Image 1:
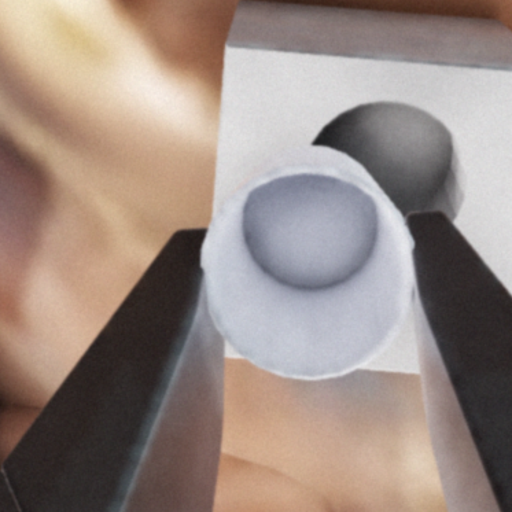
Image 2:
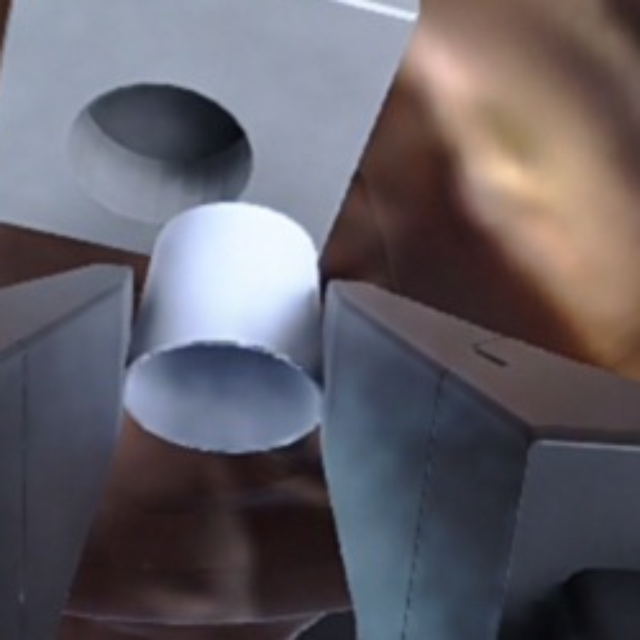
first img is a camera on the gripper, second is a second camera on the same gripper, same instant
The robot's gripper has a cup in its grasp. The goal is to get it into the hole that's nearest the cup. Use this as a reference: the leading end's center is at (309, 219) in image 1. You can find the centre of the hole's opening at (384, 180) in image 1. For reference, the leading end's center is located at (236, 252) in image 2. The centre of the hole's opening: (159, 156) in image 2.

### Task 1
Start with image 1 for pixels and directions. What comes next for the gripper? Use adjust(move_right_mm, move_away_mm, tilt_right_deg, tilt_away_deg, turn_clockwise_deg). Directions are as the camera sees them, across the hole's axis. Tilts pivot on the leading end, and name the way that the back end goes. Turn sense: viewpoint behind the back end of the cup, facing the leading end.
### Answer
adjust(10.0, 1.7, 0, 8, 0)
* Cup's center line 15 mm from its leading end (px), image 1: (308, 258)
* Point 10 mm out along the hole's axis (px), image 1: (391, 210)
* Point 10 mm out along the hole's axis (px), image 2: (150, 215)
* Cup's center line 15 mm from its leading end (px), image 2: (225, 363)
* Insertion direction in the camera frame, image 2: [0.06, -0.70, 0.71]
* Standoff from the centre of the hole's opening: 13.3 mm
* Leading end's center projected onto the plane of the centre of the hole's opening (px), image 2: (244, 172)
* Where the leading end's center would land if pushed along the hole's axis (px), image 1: (308, 178)
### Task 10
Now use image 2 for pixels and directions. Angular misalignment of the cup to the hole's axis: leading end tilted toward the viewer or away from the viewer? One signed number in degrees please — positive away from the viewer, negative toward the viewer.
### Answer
-8
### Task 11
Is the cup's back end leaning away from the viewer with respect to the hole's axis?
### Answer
Yes
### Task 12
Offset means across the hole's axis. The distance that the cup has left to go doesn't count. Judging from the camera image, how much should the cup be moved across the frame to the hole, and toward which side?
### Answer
10.1 mm toward the left
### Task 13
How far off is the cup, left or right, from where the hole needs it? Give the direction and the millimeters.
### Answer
10.1 mm right
